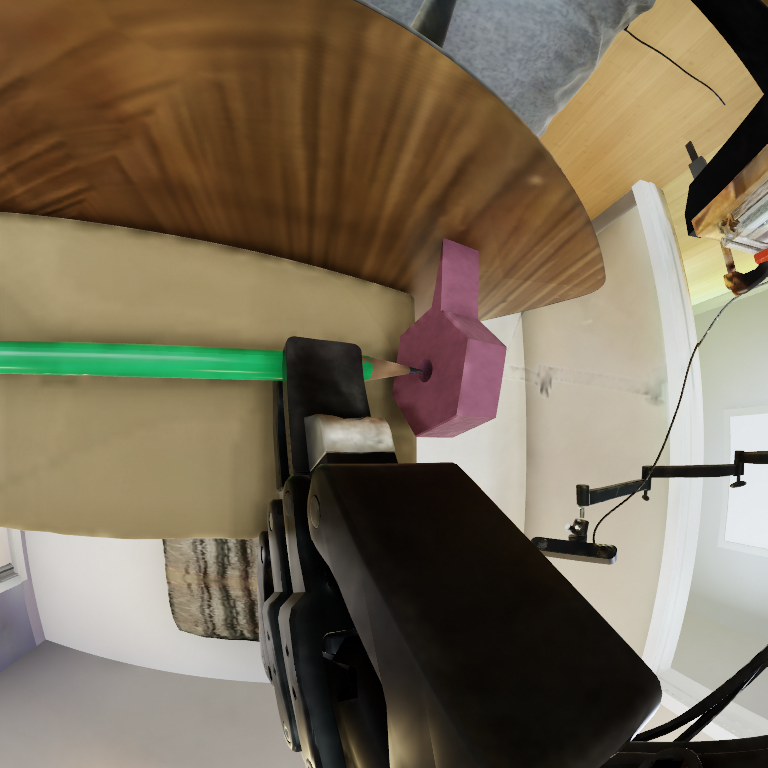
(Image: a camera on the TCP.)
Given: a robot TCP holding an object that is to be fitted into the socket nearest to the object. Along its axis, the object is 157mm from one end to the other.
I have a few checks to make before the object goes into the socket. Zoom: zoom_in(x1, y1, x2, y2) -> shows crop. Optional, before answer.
zoom_in(360, 320, 460, 420)
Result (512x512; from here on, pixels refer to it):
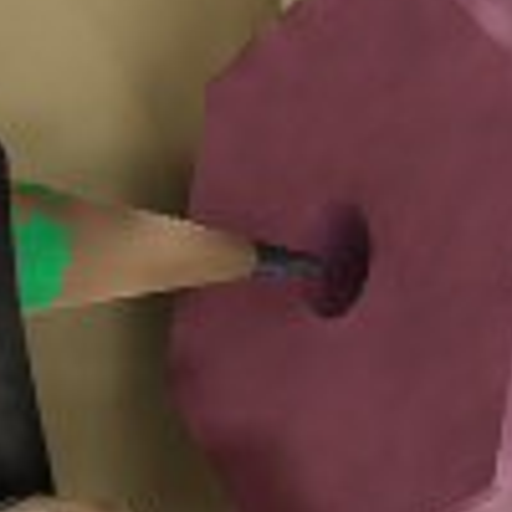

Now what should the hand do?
Swing the object's tail end 4 deg up in the image and 2 deg farther from the camera, pivoting on its leading end. Then guide it straight in.
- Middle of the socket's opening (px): [333, 258]
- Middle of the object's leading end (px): [319, 261]
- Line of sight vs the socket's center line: 55 deg
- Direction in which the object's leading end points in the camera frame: [0.86, 0.02, 0.51]
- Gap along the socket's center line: 1 mm
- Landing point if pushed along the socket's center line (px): [336, 263]
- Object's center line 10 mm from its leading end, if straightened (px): [191, 244]
